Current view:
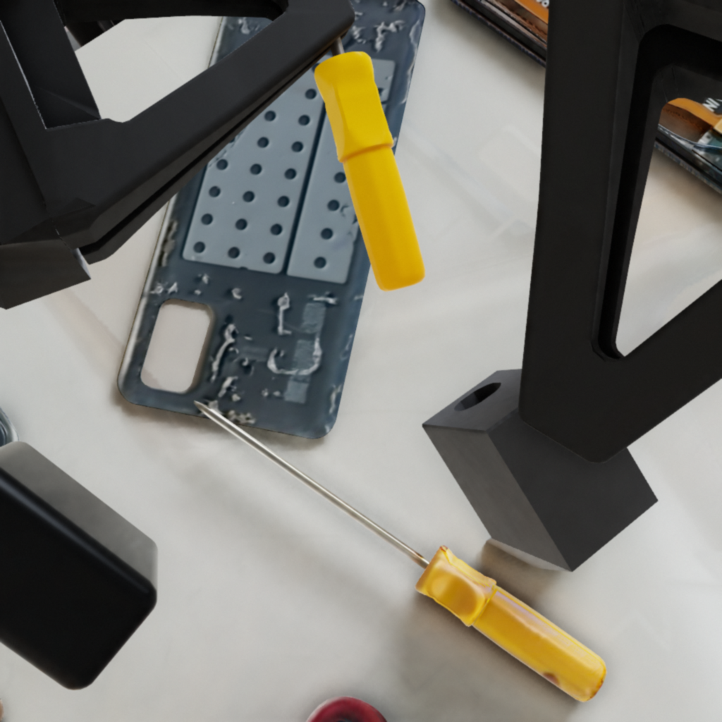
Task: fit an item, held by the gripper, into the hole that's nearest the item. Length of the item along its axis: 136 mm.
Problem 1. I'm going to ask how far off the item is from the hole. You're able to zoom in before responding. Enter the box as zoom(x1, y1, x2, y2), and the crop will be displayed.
zoom(240, 130, 690, 580)
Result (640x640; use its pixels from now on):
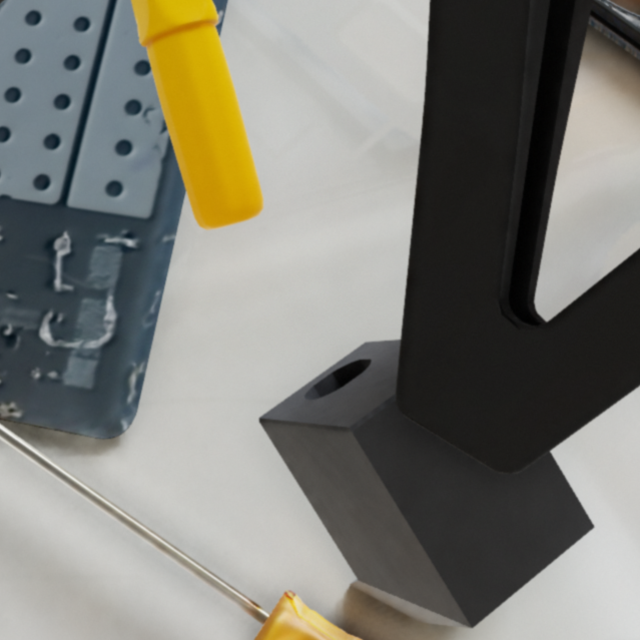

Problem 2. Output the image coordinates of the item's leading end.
(233, 224)

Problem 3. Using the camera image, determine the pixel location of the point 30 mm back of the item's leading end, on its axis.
(181, 39)

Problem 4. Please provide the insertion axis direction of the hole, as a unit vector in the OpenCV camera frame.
[0.53, 0.84, 0.11]

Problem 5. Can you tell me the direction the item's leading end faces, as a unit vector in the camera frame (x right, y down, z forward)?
[0.28, 0.96, 0.07]

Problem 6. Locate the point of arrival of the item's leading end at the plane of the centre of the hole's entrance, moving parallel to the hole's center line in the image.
(332, 386)

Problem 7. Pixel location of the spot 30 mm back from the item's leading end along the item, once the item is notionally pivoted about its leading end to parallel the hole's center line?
(132, 59)

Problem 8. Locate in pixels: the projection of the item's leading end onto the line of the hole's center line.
(239, 219)

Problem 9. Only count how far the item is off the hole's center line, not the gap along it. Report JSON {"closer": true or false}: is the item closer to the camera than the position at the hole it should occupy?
{"closer": true}

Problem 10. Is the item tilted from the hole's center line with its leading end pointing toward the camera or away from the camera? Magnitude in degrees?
toward, 4°

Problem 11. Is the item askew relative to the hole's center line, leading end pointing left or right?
left

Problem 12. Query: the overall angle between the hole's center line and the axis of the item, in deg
16°
